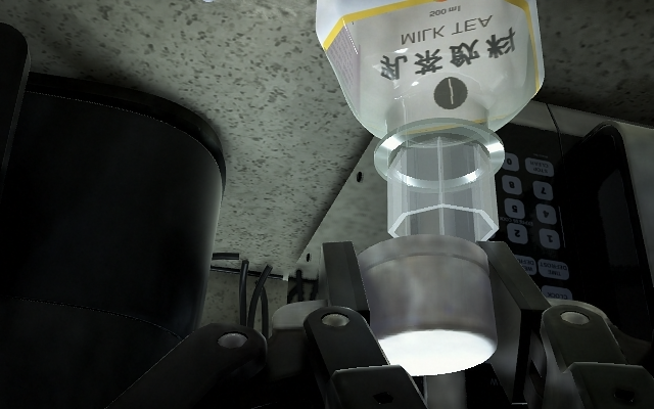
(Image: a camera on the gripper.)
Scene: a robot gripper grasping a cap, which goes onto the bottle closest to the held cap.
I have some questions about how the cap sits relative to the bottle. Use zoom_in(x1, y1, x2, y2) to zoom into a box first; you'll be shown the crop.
zoom_in(270, 119, 560, 409)
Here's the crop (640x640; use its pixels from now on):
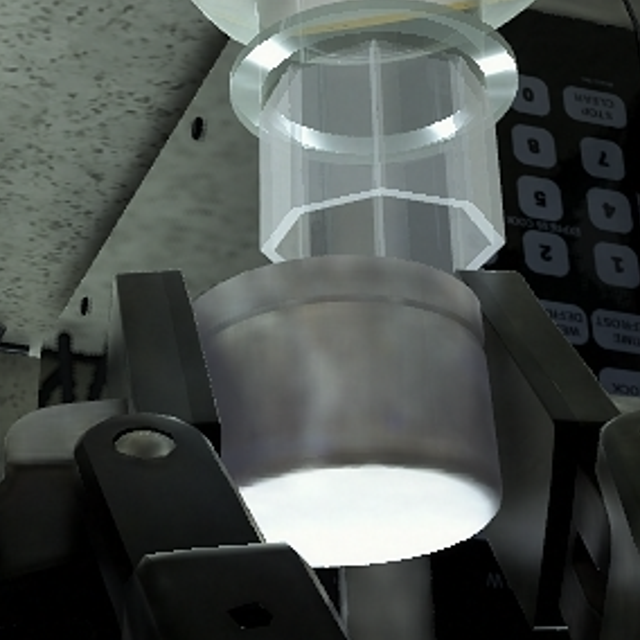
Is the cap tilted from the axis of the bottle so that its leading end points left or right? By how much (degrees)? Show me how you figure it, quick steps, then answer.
Leading end at [328, 321]
20 mm back along its center line: [345, 504]
If it were straight, that would be at [334, 504]
The difference has a component of 11.0 px right
At about 10.13 px/mm, that's 11.0 / 10.13 = 1.1 mm
Its tail end leans asin(1.1 / 20) = 3° that way, so its leading end points left
=> 3 degrees left
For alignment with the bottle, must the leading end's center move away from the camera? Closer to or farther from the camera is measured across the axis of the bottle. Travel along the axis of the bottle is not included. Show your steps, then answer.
Leading end at [328, 321], bottle at [381, 247]
Gap along the axis ≈ 10.3 mm
Pushed straight on, it lands at [325, 234]
Its miss has a component of 14.8 px towards the camera
Scale that way ≈ 4.18 px/mm
Offset = 14.8 / 4.18 = 3.5 mm
=> Yes
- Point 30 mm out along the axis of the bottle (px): [394, 511]
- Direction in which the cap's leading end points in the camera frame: [-0.02, -0.87, 0.50]
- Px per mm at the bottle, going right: 9.2
